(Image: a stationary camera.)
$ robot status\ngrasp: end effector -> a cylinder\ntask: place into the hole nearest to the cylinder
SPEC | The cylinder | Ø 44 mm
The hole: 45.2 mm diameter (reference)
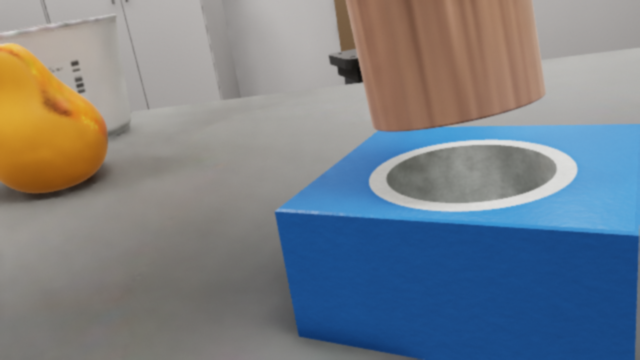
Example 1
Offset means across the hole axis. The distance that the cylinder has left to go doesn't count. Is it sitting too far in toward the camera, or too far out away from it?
Too far in toward the camera
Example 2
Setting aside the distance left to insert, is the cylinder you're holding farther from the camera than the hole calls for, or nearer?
Nearer
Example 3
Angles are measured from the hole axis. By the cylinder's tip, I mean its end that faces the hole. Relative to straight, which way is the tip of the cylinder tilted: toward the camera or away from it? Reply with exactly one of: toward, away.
toward
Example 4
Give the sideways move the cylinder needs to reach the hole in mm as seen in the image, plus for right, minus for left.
+2.0 mm
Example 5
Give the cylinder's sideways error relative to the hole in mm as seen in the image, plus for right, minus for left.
-2.0 mm
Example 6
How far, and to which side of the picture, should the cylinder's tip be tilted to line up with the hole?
6° to the left
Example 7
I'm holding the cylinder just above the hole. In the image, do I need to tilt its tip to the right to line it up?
No
